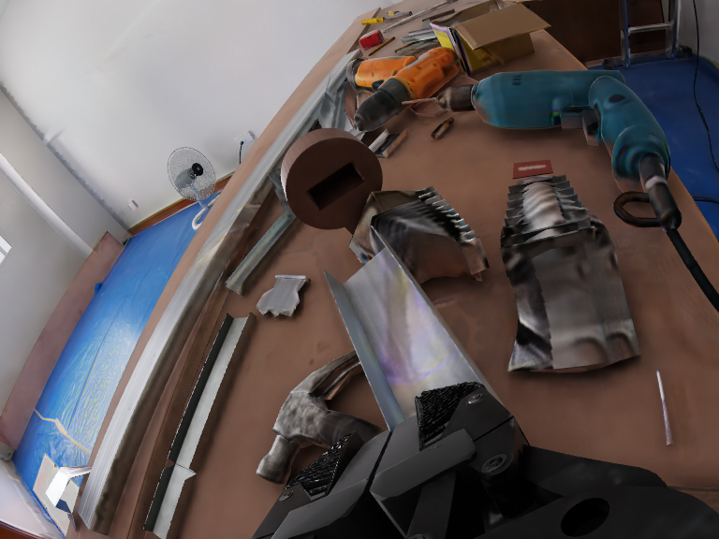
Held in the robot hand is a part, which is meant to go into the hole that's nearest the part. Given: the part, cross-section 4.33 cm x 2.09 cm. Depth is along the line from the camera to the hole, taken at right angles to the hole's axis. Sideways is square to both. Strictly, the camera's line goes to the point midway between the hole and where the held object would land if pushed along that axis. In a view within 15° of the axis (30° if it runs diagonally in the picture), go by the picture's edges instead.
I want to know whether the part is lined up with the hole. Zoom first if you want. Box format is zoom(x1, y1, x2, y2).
zoom(160, 100, 570, 510)
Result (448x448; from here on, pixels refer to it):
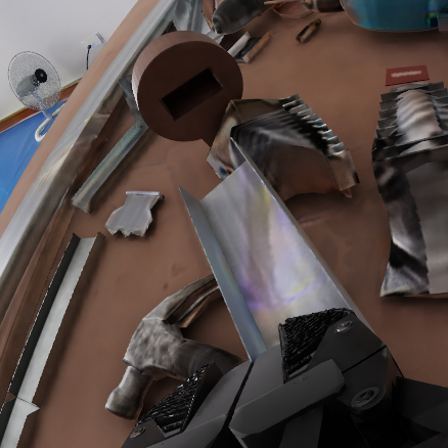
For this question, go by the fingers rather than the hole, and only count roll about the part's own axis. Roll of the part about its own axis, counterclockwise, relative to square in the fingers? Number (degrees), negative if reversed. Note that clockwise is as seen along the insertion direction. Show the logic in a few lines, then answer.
Across its leading end, its midline runs from (188, 194) to (241, 147)
Square in the fingers, that would run from (184, 189) to (244, 152)
So it's rolled about 12° counterclockwise
Answer: 12
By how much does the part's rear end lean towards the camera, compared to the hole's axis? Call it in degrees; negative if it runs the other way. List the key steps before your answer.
If it were straight, the part would be seen about 38° from end-on
It's seen about 36° from end-on
Its rear end leans 38 - 36 = 2° towards the camera, so its leading end points away from the camera
Answer: 2
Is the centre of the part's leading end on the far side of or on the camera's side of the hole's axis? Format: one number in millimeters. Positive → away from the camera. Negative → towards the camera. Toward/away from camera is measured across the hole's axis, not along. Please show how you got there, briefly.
Leading end at (214, 171), hole at (191, 94)
Gap along the axis ≈ 68.5 mm
Pushed straight in, it lands at (187, 121)
Its miss has a component of 21.1 px away from the camera
Scale that way ≈ 1.19 px/mm
Offset = 21.1 / 1.19 = 17.7 mm
Answer: 17.7
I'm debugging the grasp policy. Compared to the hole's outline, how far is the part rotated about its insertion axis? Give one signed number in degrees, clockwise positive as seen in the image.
-10°
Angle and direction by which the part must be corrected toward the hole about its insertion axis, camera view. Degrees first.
10° clockwise
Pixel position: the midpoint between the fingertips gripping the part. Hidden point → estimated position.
(260, 365)
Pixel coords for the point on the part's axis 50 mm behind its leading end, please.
(242, 221)
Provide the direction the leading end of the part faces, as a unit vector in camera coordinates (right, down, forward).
[-0.30, -0.54, 0.79]
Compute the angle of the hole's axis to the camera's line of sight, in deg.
27°
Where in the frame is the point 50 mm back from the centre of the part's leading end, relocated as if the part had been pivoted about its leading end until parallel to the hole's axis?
(243, 223)
